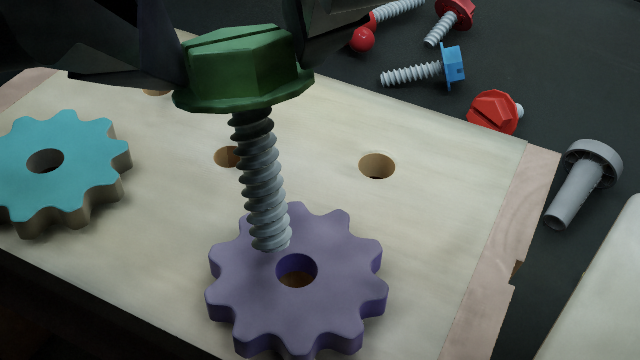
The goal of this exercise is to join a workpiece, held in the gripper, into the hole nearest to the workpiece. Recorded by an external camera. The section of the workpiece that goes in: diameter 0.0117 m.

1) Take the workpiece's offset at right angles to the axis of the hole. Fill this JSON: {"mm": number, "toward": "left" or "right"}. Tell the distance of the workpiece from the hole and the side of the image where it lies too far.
{"mm": 6.8, "toward": "left"}

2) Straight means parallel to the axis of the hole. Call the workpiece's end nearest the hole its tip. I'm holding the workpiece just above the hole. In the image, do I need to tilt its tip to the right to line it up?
No

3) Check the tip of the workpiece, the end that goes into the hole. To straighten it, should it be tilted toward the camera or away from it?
Away from it

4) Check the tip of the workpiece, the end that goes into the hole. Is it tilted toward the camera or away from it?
Toward the camera

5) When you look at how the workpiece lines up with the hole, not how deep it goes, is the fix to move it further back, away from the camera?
No

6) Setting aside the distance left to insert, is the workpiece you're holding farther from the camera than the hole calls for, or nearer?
Farther
